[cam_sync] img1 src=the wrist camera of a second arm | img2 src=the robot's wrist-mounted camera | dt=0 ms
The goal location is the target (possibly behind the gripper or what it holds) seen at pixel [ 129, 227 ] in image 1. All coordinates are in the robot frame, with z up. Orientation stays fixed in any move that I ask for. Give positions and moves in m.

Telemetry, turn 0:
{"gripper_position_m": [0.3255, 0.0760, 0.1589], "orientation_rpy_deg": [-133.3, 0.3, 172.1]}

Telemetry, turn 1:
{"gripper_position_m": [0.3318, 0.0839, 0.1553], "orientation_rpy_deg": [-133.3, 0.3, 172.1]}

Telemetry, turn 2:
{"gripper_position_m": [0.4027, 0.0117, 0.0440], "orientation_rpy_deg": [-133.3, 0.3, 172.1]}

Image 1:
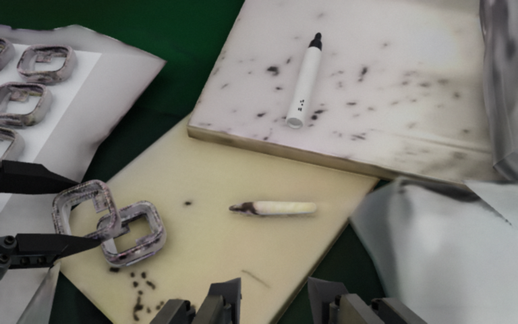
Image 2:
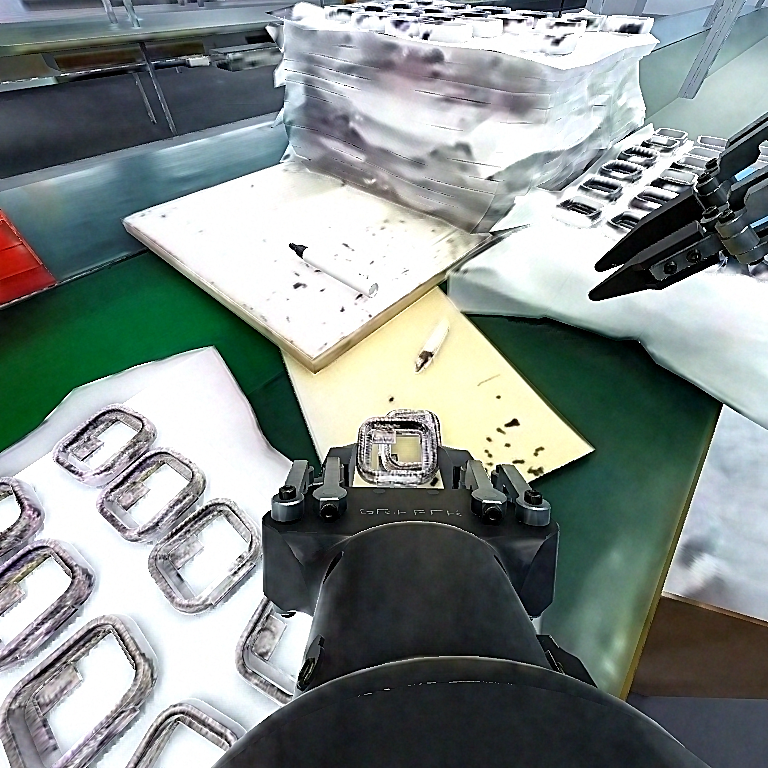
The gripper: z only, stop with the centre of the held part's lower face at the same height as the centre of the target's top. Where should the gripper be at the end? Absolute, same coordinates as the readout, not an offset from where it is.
[0.4027, 0.0117, 0.0274]

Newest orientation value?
[-133.3, 0.3, 172.1]
